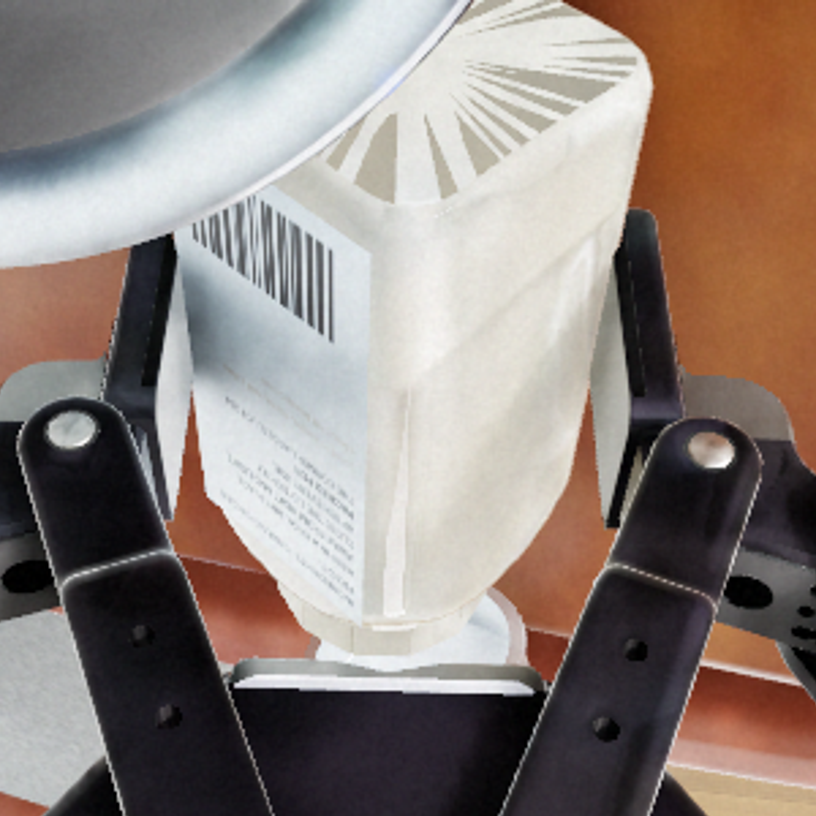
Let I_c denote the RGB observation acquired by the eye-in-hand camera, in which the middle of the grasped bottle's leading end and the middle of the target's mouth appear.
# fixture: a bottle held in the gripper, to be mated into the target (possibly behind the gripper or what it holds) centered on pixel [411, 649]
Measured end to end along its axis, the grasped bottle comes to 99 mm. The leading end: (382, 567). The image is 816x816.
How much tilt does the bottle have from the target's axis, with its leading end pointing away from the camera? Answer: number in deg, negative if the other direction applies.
15
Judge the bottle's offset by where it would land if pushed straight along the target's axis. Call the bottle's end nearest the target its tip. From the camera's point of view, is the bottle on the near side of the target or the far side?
The near side.
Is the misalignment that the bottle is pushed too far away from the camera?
No
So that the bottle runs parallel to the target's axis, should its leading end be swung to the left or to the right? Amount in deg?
11 degrees right
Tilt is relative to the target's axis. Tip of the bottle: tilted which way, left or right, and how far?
11° to the left
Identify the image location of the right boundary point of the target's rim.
(507, 620)
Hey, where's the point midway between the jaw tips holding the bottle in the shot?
(395, 235)
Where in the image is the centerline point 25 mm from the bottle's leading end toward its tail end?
(387, 473)
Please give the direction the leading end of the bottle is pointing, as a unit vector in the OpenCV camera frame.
[-0.04, 0.60, 0.80]
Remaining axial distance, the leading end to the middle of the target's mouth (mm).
24 mm
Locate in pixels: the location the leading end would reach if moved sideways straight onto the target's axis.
(381, 551)
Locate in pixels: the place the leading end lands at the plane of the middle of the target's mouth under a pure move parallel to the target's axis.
(412, 666)
